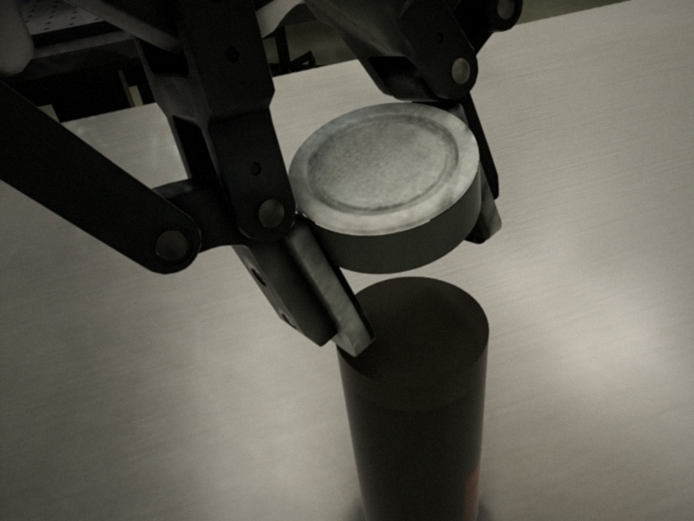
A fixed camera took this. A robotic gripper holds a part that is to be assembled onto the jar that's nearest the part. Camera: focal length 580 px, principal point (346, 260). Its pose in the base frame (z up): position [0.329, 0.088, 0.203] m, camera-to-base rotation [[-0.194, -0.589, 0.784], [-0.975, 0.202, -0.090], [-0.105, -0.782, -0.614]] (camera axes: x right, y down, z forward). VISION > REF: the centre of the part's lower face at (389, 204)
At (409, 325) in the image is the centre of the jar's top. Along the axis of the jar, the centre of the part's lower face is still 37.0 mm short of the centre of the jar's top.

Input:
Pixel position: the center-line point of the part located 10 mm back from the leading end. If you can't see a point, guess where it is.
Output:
(382, 170)

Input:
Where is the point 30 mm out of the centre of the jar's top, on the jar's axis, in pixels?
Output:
(404, 233)

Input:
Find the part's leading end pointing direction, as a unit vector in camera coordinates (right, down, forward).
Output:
[0.20, 0.64, 0.74]

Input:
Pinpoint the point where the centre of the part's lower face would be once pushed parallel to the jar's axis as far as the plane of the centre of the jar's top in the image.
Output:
(397, 321)

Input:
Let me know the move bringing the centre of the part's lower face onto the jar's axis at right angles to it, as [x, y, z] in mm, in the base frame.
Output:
[-2.5, -2.6, 0.0]

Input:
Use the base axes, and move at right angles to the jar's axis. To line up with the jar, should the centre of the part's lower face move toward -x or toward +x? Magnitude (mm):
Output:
-x, 2.5 mm

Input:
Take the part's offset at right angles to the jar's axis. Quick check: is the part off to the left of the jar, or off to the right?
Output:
It's off to the left.

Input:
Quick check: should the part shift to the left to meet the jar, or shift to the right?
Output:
It should shift to the right.

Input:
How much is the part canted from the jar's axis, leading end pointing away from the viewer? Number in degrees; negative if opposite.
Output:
+11

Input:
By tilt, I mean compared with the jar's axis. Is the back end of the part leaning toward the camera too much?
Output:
Yes

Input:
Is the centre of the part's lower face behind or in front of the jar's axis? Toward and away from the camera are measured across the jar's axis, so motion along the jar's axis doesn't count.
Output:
Behind

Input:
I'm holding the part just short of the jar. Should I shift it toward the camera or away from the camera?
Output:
I should shift it toward the camera.

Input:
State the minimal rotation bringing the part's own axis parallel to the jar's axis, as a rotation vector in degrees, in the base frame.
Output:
[8, 10, 0]

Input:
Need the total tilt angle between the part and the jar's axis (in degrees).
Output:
12°
